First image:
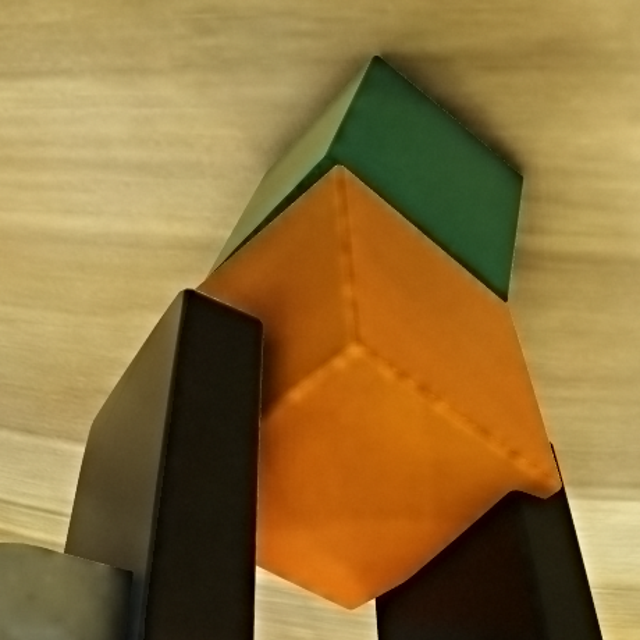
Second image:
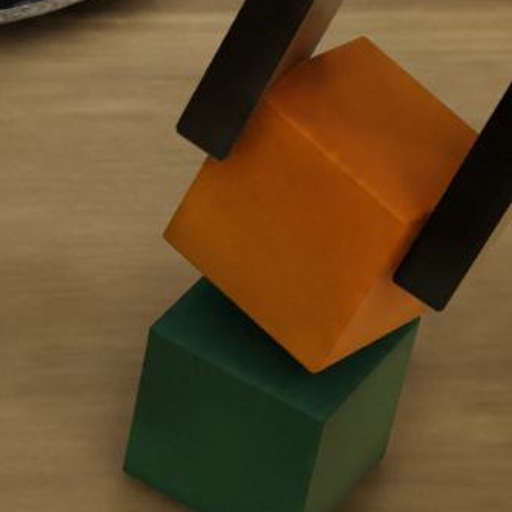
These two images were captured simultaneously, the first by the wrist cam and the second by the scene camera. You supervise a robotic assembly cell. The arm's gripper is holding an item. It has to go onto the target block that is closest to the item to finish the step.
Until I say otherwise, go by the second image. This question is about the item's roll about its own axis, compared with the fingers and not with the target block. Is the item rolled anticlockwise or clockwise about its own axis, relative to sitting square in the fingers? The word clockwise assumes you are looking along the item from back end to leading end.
clockwise
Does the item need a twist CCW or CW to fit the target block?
It needs an 8° twist CCW.
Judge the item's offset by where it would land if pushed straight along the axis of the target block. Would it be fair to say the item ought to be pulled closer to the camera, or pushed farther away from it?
pulled
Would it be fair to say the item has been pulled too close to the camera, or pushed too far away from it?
pushed
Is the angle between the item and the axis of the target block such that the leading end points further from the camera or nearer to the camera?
nearer
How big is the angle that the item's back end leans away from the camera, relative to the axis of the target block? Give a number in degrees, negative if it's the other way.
6
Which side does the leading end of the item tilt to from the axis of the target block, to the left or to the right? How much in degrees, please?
15° left
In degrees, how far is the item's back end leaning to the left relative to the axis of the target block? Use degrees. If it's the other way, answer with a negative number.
-15
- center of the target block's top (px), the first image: (348, 295)
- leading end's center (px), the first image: (338, 311)
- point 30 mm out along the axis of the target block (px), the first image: (270, 508)
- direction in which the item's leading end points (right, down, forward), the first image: [-0.06, -0.52, 0.85]
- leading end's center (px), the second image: (293, 276)
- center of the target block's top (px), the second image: (287, 319)
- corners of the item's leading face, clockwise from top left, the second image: (158, 237), (275, 182), (424, 314), (312, 377)
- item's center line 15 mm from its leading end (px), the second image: (347, 188)
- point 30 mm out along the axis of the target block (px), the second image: (329, 134)
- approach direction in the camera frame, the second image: [-0.14, 0.76, 0.64]
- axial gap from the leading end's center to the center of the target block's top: 5.3 mm
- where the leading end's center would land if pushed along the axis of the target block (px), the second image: (286, 307)
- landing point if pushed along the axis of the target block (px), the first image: (349, 280)
